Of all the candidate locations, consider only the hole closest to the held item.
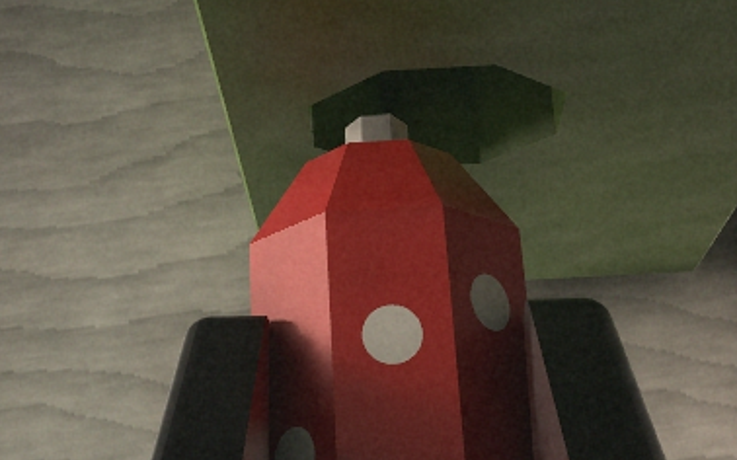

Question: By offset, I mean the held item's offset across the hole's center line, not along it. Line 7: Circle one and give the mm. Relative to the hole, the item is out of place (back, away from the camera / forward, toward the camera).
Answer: Forward, toward the camera, 3.3 mm

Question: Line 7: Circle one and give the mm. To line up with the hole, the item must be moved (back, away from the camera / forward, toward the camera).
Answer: Back, away from the camera, 3.3 mm

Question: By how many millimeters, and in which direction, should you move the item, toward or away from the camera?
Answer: 3.3 mm away from the camera

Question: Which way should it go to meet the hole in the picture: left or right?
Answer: Right

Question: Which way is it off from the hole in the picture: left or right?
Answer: Left

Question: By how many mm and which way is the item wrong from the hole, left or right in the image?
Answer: 5.4 mm left
